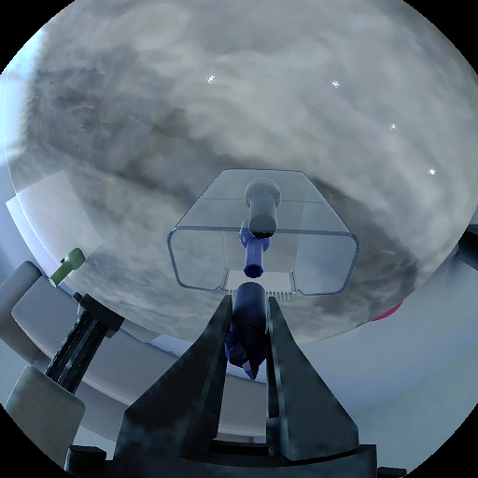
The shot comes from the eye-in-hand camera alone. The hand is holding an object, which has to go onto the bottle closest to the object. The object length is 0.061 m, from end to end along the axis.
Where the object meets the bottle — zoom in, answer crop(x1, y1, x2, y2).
crop(170, 220, 310, 360)
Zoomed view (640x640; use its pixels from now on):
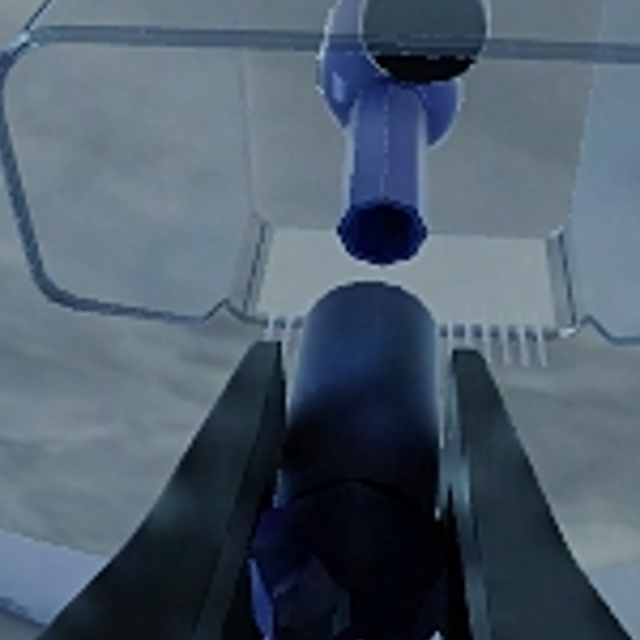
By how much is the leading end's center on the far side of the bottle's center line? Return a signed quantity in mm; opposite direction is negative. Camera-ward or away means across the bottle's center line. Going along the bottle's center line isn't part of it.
-3.0
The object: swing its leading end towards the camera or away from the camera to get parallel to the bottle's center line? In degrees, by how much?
Towards, 13.7 degrees
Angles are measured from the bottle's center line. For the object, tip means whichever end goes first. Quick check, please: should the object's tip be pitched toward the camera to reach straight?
Yes
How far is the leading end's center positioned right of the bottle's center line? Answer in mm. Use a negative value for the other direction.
-0.5
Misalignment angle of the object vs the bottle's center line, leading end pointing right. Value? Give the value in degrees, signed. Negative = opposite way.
-0.2
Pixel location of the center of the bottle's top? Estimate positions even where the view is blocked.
(381, 233)
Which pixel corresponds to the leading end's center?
(370, 339)
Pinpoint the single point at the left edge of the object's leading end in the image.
(300, 334)
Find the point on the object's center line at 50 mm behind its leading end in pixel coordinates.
(347, 599)
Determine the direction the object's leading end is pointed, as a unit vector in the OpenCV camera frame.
[0.10, -0.30, 0.95]
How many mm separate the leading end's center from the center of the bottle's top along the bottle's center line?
27.9 mm
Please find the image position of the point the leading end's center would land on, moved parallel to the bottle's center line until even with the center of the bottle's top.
(380, 220)
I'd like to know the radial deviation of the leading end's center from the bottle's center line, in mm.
3.0 mm
